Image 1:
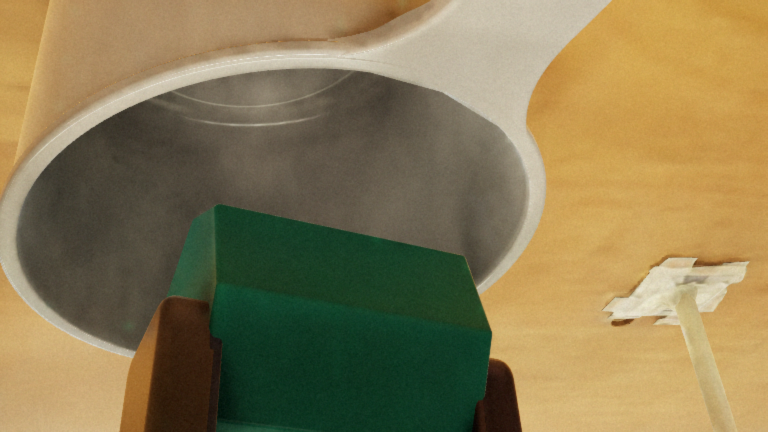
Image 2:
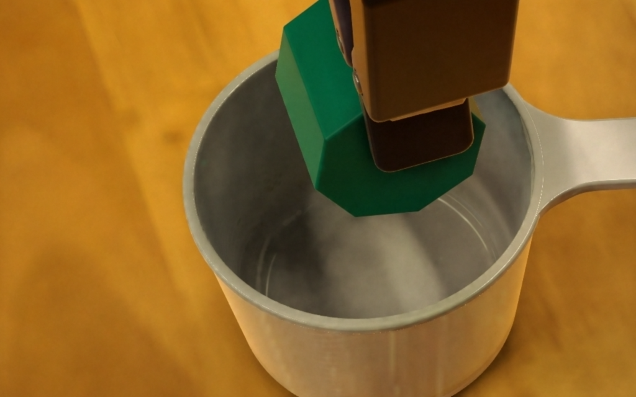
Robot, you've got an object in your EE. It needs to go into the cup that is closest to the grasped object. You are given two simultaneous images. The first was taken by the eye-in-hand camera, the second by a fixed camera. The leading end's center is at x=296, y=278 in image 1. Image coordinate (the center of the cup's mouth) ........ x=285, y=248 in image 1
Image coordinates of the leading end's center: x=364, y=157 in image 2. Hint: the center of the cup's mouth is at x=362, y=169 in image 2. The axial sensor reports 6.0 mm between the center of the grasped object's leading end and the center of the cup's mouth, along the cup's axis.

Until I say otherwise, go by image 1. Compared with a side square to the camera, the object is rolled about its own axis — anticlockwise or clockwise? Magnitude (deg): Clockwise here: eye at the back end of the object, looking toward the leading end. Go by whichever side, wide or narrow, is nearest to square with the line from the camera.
clockwise, 25 degrees
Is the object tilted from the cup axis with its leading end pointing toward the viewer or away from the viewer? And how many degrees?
away, 18 degrees
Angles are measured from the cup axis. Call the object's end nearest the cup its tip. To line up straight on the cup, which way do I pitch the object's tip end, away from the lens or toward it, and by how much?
Toward the lens, 18°
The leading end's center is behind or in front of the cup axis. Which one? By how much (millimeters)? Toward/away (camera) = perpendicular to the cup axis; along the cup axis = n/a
in front, 0.1 mm
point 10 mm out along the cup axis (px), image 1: x=292, y=301
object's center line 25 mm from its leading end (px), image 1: x=314, y=398
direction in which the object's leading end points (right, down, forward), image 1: [-0.18, -0.60, 0.78]
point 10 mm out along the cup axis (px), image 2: x=359, y=145
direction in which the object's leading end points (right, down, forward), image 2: [-0.15, 0.68, 0.71]
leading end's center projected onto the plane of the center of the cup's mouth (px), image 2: x=366, y=171
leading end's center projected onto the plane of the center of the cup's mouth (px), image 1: x=292, y=247
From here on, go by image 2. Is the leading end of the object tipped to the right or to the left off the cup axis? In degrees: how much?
left, 15 degrees
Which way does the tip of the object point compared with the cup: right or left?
Left
